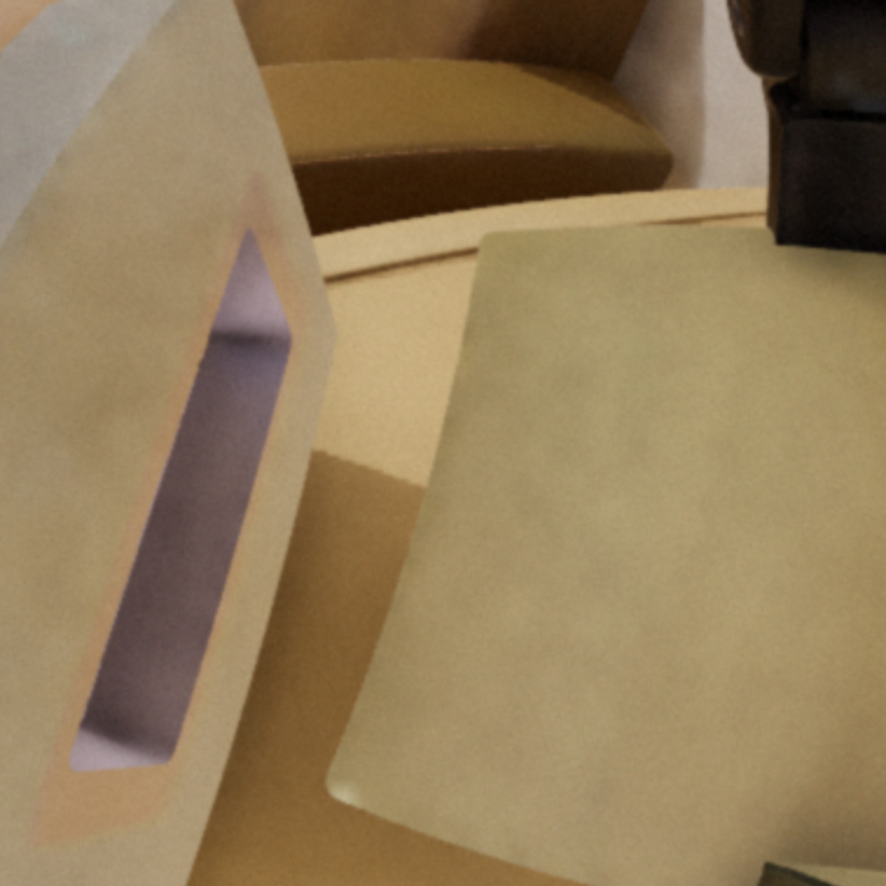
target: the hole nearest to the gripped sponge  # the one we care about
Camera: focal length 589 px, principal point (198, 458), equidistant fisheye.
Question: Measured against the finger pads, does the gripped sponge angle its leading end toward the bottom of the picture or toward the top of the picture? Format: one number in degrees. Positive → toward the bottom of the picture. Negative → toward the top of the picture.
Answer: 0

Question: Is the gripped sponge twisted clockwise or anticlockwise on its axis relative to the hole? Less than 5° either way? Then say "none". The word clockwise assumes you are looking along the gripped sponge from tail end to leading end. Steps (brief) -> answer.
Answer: Across its leading end, its midline runs from (357, 791) to (498, 287)
Matched to the hole, that would run from (360, 791) to (496, 282)
So it's rolled about 2° clockwise
Final answer: none

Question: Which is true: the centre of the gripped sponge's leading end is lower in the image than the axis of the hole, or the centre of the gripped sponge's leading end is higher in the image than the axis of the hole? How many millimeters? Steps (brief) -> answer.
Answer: Leading end at (454, 504), hole at (210, 499)
Gap along the axis ≈ 30.9 mm
Pushed straight in, it lands at (211, 469)
Its miss has a component of 29.8 px toward the top of the picture
Scale that way ≈ 7.69 px/mm
Offset = 29.8 / 7.69 = 3.9 mm
Final answer: Higher, 3.9 mm

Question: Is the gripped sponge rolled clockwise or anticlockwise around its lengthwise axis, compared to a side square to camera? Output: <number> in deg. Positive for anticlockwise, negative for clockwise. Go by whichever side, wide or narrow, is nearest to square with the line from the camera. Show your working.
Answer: Across its leading end, its midline runs from (357, 791) to (498, 287)
Square to the camera, that would run from (401, 772) to (472, 231)
So it's rolled about 23° clockwise
Final answer: -23

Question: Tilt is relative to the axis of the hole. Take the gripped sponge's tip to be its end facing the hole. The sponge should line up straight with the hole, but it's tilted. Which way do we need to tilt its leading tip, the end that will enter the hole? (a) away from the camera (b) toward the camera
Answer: b

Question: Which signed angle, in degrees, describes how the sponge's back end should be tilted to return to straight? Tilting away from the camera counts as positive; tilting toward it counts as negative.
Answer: +18°

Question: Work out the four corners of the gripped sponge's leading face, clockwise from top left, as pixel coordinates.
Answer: (477, 226), (513, 338), (389, 791), (312, 790)

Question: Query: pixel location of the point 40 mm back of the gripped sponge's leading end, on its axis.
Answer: (797, 546)

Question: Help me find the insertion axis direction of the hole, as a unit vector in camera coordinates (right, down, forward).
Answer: [-0.90, -0.12, 0.43]

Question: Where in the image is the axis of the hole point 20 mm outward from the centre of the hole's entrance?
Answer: (360, 523)

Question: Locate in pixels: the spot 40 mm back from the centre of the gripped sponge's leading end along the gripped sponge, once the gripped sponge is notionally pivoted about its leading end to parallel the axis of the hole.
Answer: (758, 546)

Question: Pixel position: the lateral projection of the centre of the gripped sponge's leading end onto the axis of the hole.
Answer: (449, 537)
